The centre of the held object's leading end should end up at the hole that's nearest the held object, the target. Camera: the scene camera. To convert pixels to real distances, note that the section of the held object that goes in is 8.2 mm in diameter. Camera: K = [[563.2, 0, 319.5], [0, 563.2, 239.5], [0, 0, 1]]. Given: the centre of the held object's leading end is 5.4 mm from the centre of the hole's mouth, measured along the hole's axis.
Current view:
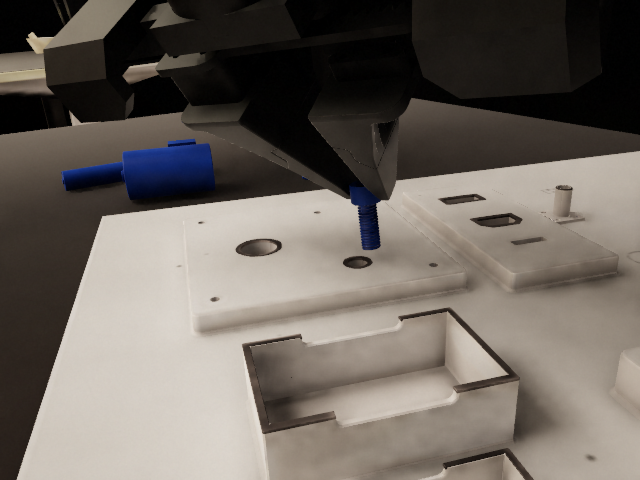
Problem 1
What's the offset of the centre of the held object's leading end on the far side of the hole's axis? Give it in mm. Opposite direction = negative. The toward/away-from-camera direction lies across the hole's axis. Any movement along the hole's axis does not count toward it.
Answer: 3.7

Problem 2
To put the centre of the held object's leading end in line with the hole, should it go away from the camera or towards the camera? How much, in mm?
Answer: Towards, 3.7 mm

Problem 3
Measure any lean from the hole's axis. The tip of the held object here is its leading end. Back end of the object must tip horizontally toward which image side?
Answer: Right

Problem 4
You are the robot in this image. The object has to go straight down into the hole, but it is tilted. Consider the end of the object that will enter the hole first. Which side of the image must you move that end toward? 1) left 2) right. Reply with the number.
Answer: 1

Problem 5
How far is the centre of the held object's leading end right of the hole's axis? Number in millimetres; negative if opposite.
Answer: 6.0

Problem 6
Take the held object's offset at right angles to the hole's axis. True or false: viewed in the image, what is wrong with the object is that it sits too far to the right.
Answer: True

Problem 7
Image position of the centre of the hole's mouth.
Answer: [357, 262]

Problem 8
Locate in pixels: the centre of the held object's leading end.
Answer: [371, 246]

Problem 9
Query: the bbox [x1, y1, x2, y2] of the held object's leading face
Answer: [361, 243, 380, 250]

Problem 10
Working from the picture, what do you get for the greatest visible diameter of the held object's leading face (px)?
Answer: 19 px

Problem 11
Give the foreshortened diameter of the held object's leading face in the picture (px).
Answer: 7 px

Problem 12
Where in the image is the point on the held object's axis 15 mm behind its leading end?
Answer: [367, 213]

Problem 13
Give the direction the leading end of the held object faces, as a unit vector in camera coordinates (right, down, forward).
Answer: [0.13, 0.94, 0.32]

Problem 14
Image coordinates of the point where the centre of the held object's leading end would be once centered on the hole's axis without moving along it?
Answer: [357, 250]

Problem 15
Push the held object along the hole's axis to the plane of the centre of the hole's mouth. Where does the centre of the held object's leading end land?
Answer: [371, 258]
